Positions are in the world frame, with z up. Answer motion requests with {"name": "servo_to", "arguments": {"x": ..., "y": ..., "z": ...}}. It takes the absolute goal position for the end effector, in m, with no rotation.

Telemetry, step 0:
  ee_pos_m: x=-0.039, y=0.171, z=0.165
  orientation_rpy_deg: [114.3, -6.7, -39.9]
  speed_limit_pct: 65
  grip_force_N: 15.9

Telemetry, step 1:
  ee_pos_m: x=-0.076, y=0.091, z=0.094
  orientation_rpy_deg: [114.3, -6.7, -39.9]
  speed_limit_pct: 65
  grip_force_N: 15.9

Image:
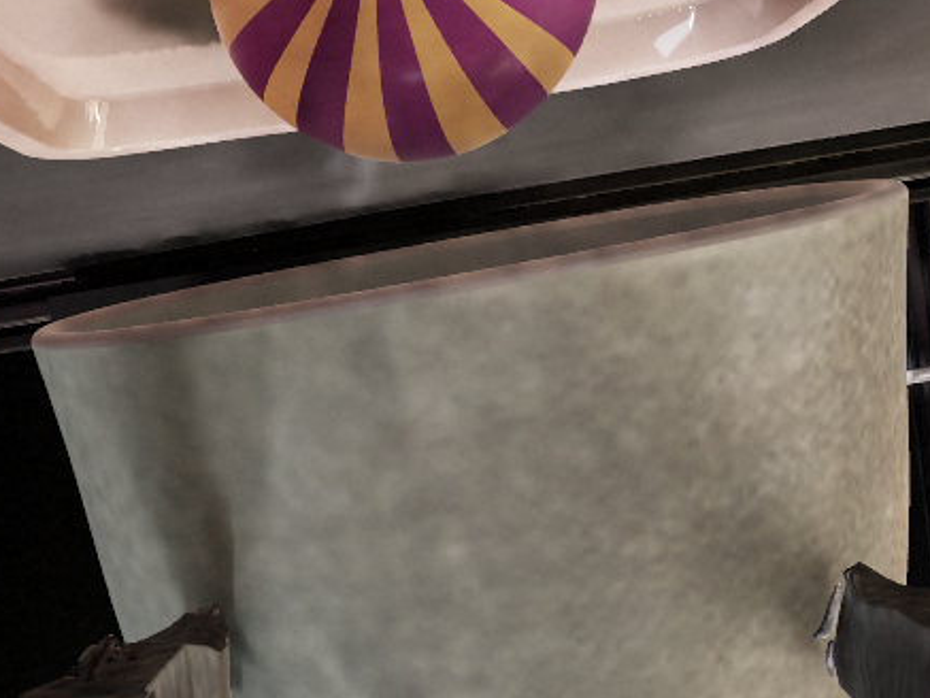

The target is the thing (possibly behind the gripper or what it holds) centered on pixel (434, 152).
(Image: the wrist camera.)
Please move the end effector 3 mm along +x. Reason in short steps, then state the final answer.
Now at x=-0.076, y=0.091, z=0.094
Move by x=0.003, y=0.000, z=0.000
x: -0.076 + 0.003 = -0.073
y: 0.091 + 0.000 = 0.091
z: 0.094 + 0.000 = 0.094
=> {"name": "servo_to", "arguments": {"x": -0.073, "y": 0.091, "z": 0.094}}
